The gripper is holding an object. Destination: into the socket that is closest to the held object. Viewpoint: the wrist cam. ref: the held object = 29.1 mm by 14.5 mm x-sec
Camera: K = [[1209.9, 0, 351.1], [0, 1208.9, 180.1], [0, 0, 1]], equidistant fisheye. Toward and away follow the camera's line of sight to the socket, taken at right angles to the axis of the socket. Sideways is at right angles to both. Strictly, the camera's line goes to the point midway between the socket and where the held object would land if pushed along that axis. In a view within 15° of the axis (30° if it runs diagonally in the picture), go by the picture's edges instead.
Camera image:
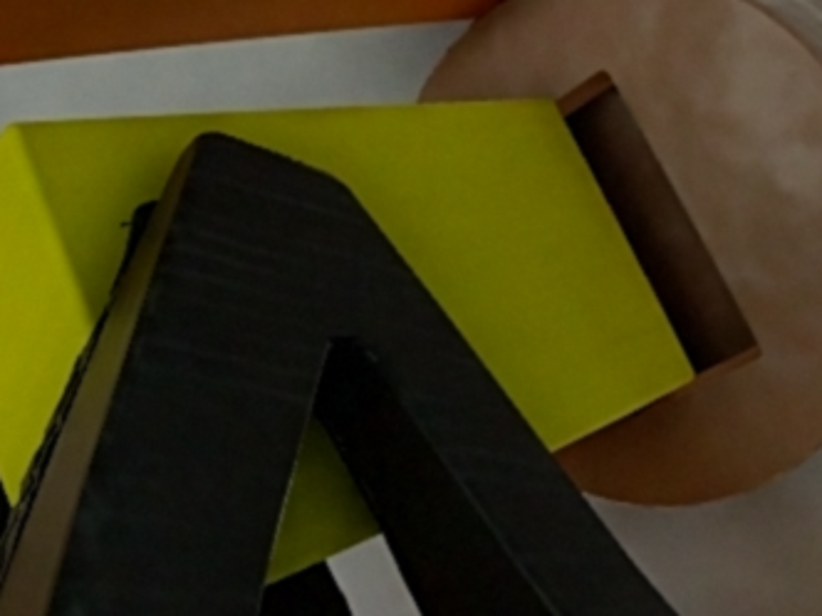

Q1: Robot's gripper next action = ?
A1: Swing the object's rear end 5° down in the image, pivoting on its leading end. Move the object 0.46 cm closer to the camera. Then guide it straight in.
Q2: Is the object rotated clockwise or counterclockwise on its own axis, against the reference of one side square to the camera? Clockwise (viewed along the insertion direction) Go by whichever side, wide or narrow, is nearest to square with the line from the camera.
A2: counterclockwise
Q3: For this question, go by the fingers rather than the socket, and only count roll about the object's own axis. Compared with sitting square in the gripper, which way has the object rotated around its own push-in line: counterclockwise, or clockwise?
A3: It has rotated clockwise, by 6 degrees.
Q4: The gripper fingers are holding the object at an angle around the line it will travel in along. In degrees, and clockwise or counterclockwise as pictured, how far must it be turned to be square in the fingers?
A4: 6 degrees, counterclockwise
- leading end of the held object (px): [567, 269]
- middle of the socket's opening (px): [620, 247]
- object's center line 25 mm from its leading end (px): [404, 312]
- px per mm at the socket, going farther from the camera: 9.5
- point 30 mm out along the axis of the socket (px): [448, 330]
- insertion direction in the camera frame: [0.60, -0.15, 0.78]
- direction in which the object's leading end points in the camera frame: [0.64, -0.07, 0.76]
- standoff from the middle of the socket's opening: 0.27 cm
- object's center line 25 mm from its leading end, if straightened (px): [419, 339]
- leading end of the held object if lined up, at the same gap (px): [608, 253]
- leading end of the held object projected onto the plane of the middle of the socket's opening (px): [580, 263]
